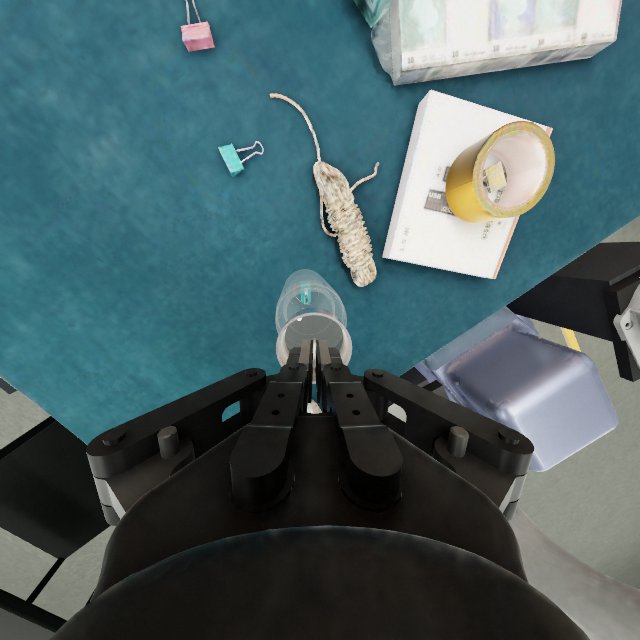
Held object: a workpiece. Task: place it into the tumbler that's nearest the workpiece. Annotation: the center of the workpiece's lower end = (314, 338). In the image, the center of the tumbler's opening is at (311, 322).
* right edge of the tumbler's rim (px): (342, 316)
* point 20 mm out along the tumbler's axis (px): (313, 329)
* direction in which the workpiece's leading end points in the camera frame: [-0.03, -0.26, 0.96]
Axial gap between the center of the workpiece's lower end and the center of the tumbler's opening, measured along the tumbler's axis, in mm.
Unclear from this far: about 22 to 44 mm. A closer look would help.
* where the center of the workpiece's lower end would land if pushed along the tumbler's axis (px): (311, 326)
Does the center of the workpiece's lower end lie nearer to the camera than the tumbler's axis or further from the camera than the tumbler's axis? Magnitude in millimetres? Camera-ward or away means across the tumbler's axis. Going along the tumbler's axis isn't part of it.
further, 3.5 mm
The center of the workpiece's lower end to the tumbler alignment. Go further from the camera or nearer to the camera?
nearer
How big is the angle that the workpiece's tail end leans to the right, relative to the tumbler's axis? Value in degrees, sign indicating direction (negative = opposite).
-3
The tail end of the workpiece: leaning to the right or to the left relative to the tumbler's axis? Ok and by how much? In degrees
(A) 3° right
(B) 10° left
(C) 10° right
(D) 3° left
D
